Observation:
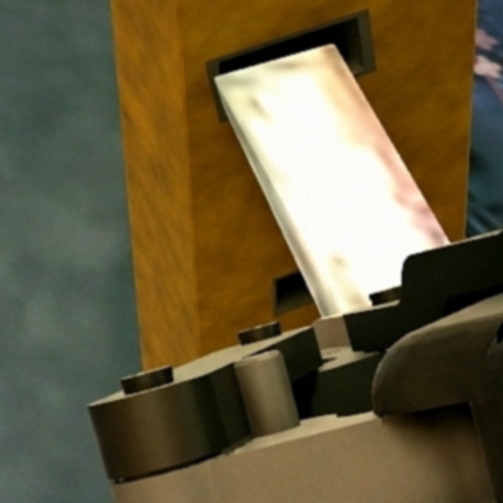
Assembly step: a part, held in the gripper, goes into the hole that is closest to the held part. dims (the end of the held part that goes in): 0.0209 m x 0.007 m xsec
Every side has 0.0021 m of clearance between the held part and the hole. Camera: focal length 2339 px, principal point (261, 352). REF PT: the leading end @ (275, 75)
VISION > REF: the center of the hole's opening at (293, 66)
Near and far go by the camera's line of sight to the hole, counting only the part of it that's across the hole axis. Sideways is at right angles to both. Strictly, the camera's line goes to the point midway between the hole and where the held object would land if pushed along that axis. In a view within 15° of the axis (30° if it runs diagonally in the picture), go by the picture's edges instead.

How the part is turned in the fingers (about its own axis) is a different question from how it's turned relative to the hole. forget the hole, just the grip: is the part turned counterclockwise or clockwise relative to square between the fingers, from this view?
counterclockwise

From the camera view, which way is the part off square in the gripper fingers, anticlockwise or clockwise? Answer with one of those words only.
anticlockwise

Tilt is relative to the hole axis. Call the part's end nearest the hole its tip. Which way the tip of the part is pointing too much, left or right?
It points too much to the right.

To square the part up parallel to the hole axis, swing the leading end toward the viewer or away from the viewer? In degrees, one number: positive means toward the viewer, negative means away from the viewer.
-4

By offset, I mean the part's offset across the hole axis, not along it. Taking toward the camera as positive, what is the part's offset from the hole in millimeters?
5.2 mm

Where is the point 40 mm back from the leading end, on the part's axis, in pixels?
(377, 265)

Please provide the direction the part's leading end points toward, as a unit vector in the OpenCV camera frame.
[-0.36, -0.75, 0.56]

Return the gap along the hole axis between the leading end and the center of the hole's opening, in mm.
4.1 mm

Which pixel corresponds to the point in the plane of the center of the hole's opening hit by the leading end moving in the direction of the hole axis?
(263, 60)
